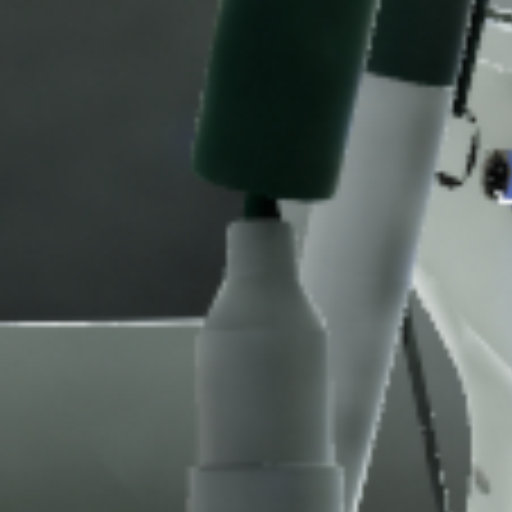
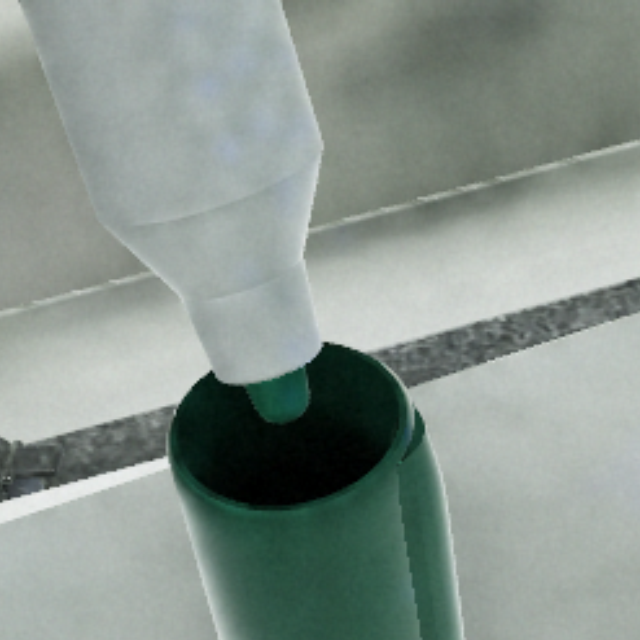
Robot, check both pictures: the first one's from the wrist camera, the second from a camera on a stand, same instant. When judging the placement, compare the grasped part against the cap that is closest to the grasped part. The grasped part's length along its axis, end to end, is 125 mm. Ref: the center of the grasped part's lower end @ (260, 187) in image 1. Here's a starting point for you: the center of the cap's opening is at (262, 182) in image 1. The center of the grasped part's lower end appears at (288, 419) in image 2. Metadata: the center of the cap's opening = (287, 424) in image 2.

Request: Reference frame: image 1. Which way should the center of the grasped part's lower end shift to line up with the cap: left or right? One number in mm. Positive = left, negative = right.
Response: -0.1
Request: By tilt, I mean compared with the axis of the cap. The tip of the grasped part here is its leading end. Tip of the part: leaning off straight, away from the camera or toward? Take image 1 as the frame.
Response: Away
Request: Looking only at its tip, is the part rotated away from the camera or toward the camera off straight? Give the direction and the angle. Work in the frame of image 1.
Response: Away from the camera, 22°
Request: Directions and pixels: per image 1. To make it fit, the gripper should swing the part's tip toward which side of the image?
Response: Right
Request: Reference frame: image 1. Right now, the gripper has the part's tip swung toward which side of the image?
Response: Left
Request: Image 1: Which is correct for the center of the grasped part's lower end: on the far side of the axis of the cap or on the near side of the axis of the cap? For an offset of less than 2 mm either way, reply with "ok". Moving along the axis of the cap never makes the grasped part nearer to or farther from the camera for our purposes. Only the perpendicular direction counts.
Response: ok
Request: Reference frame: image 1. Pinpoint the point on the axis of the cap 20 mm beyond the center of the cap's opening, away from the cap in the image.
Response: (230, 357)
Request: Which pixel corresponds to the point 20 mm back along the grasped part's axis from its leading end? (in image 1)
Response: (265, 372)
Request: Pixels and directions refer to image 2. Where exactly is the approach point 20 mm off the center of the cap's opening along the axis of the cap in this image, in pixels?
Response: (241, 167)
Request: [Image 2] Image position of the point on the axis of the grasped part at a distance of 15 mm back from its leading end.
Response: (215, 195)
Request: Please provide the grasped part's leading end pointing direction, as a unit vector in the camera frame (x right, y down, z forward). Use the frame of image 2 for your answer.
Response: [0.30, 0.85, 0.44]
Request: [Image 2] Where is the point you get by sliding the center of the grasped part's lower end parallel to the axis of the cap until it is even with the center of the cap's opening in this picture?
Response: (289, 425)
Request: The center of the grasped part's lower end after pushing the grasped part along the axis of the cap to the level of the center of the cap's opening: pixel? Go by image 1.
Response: (261, 181)
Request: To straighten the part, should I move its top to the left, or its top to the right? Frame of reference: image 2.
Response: Top to the right
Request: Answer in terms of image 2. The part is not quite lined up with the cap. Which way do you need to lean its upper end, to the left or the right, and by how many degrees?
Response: To the right, 7°
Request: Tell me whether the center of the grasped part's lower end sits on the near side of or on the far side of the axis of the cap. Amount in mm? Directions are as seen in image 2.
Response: Near side, 0.2 mm
